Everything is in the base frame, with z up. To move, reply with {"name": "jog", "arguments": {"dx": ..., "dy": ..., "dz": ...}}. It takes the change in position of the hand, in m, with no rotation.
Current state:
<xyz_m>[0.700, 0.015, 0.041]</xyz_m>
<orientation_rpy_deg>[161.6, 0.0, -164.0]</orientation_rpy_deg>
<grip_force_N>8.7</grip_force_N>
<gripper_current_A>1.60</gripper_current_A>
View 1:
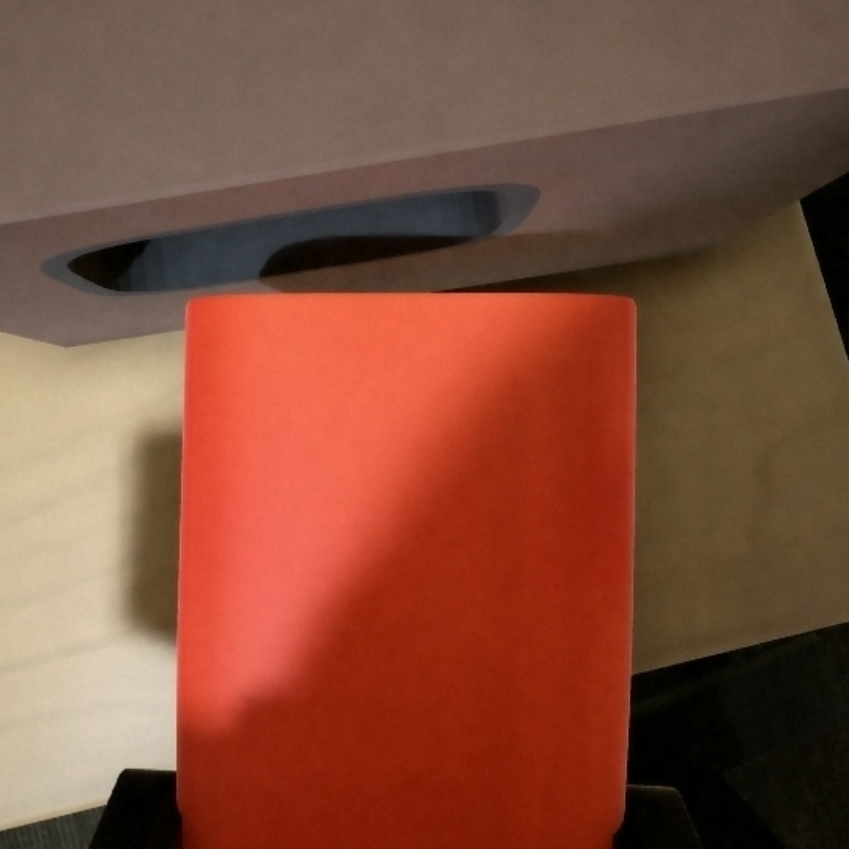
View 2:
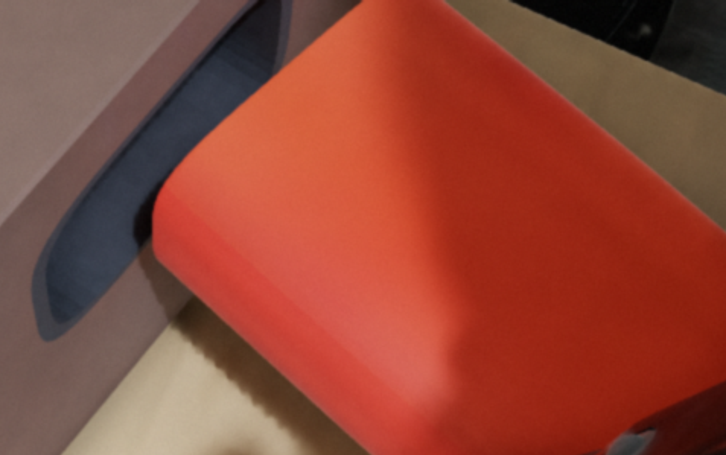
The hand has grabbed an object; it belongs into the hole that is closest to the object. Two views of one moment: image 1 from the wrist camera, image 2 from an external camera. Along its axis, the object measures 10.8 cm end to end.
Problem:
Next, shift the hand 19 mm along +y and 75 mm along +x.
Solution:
{"name": "jog", "arguments": {"dx": 0.075, "dy": 0.019, "dz": 0.000}}
